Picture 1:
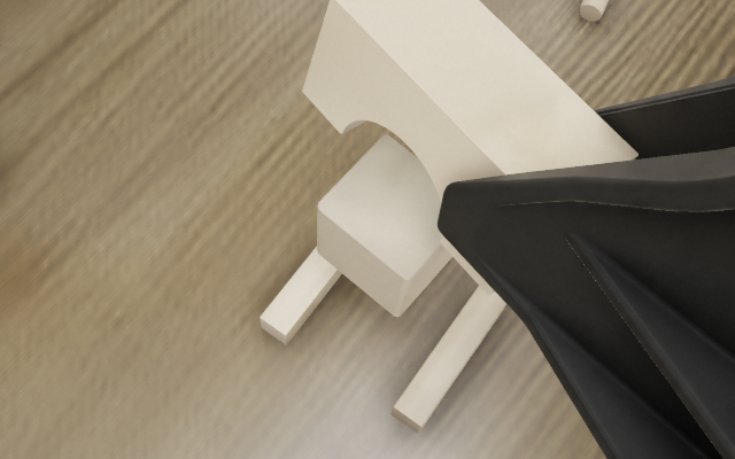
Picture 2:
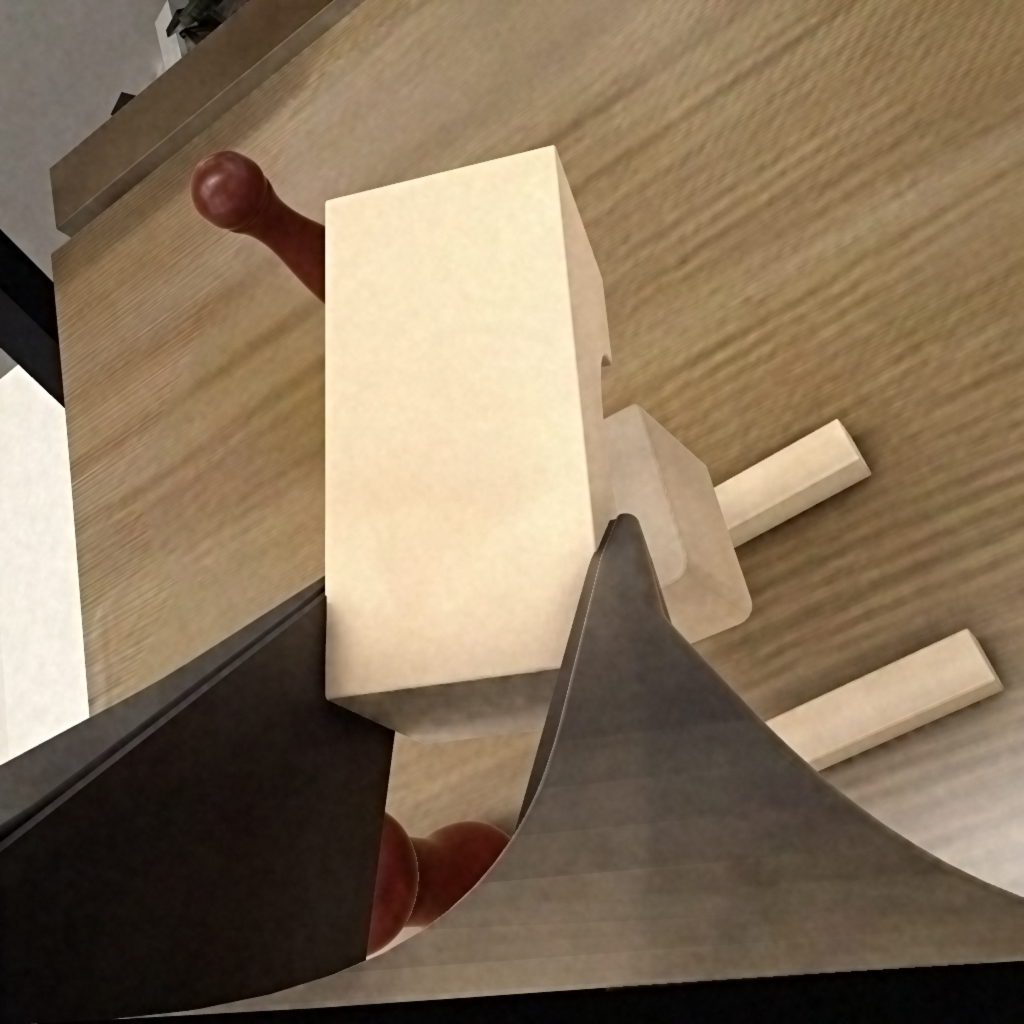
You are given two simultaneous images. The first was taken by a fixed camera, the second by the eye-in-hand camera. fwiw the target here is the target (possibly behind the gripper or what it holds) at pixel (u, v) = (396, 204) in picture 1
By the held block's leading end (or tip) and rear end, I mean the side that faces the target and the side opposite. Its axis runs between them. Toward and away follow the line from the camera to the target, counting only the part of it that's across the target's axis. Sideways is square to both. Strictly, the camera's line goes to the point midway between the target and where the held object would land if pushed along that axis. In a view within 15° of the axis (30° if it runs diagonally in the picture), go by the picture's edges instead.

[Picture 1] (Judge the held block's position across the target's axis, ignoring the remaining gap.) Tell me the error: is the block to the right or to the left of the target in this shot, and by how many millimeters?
To the right, 7.0 millimeters
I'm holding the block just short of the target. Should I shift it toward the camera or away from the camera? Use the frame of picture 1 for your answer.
I should shift it away from the camera.
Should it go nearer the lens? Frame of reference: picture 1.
No
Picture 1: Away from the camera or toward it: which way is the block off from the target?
toward
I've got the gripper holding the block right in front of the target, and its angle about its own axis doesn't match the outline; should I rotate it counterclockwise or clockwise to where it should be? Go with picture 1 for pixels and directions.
Rotate it 10° counterclockwise.
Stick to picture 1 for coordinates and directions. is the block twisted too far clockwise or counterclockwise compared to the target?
clockwise
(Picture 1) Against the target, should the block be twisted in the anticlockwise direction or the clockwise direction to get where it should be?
anticlockwise
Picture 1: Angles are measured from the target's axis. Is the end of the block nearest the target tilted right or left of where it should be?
left
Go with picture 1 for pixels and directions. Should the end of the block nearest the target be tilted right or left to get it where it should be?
right
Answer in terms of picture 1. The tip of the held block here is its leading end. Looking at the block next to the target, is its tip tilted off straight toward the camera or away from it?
Its tip is tilted off toward the camera.
